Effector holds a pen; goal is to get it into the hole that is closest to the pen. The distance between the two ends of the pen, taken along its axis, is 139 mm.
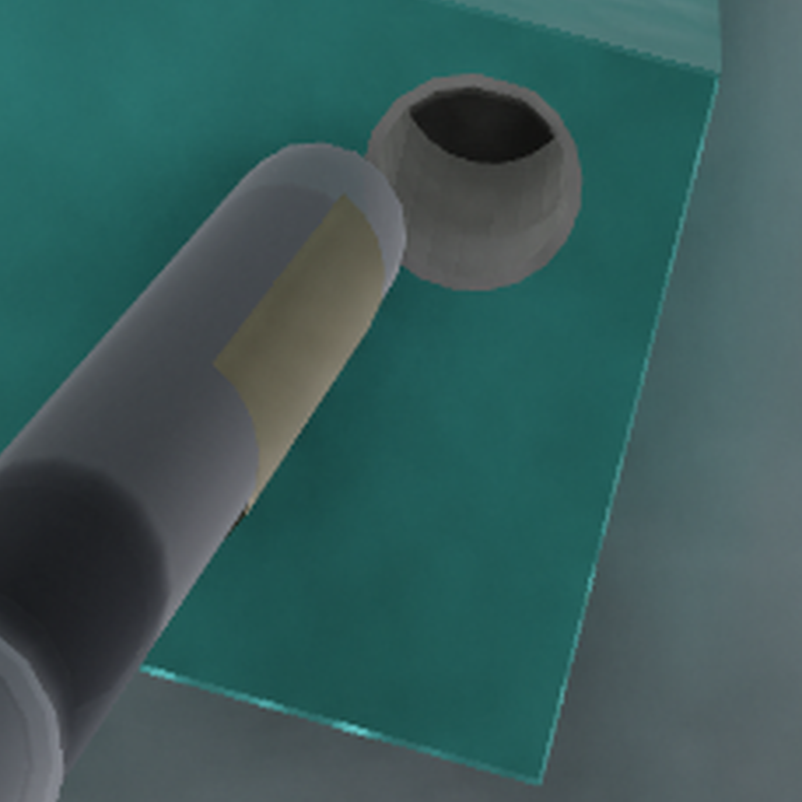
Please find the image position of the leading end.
[327, 219]
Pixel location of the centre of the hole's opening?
[469, 180]
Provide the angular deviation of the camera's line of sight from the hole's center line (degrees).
15.5°
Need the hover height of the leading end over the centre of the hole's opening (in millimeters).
2.6 mm
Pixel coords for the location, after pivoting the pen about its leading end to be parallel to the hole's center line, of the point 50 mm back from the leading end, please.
[232, 540]
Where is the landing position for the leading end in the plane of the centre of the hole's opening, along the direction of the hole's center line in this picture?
[331, 206]
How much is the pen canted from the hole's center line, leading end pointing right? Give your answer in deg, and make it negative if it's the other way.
6.1
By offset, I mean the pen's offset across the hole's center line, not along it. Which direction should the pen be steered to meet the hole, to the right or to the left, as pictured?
It should be steered to the right.
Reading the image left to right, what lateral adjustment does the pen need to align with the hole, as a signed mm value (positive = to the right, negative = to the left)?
+7.1 mm
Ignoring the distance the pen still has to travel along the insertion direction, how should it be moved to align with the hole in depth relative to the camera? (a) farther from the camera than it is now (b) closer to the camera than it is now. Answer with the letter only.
b
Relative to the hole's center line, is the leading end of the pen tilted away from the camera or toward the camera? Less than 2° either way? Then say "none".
none
